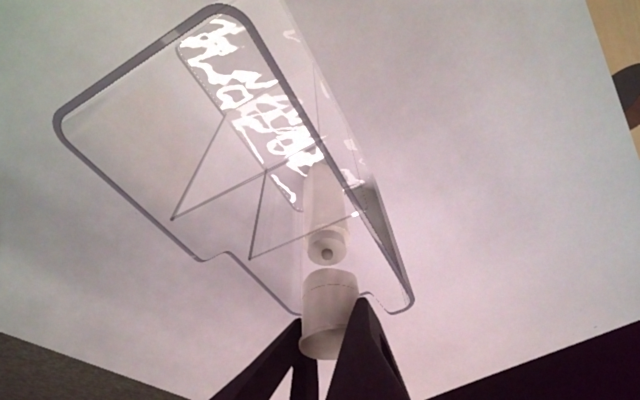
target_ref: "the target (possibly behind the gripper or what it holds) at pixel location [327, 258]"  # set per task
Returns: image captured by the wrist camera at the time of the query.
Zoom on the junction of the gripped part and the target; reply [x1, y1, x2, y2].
[240, 210, 410, 380]
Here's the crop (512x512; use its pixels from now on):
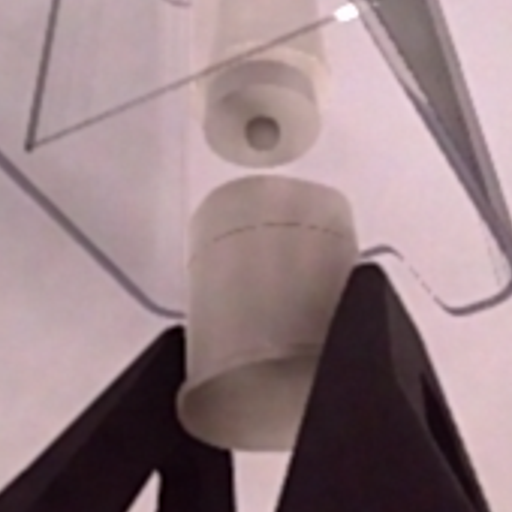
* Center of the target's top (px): (263, 145)
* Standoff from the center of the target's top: 17.8 mm
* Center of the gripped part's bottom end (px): (268, 224)
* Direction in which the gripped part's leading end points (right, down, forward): [-0.06, -0.67, 0.74]

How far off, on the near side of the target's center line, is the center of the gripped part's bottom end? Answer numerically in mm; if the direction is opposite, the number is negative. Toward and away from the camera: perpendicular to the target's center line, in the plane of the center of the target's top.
2.8
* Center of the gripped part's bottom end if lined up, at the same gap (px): (271, 236)
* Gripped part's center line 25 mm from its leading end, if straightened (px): (281, 388)
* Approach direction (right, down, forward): [-0.04, -0.59, 0.80]
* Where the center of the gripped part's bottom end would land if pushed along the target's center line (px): (261, 133)

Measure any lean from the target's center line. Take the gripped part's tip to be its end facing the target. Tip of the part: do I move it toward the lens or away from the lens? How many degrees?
Away from the lens, 6°
